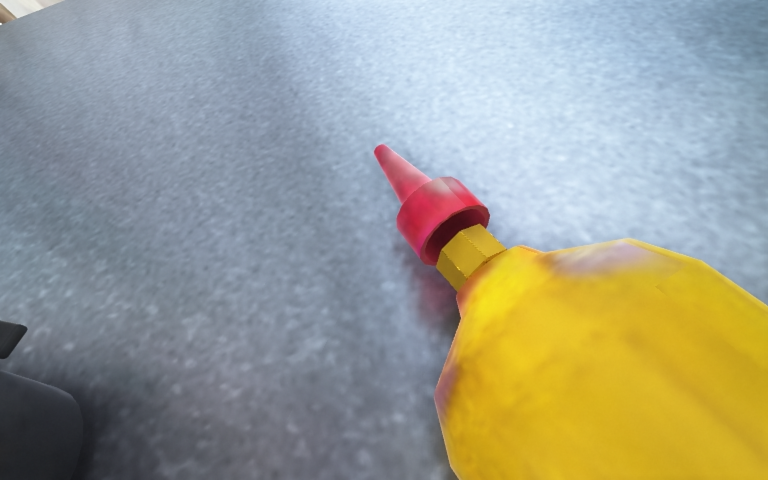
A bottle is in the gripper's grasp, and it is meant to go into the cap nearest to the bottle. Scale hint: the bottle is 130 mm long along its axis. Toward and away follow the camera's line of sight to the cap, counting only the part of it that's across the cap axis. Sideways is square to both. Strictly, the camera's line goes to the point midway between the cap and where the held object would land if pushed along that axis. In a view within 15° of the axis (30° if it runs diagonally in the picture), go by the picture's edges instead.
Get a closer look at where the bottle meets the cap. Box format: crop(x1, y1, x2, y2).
crop(340, 80, 660, 400)
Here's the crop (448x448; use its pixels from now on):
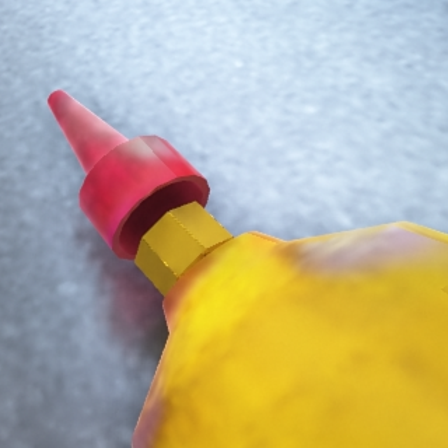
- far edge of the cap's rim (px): (175, 236)
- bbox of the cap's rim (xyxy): [118, 180, 201, 253]
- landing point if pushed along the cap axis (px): (161, 225)

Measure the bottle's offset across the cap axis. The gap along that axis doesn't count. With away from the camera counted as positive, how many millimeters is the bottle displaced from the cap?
2.1 mm

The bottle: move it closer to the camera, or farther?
Closer
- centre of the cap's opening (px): (161, 218)

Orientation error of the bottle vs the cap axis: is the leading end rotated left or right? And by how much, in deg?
left, 4°

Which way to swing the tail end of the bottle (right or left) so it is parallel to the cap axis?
left
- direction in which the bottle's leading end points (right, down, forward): [-0.52, -0.64, 0.57]
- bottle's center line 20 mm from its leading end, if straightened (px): (247, 330)
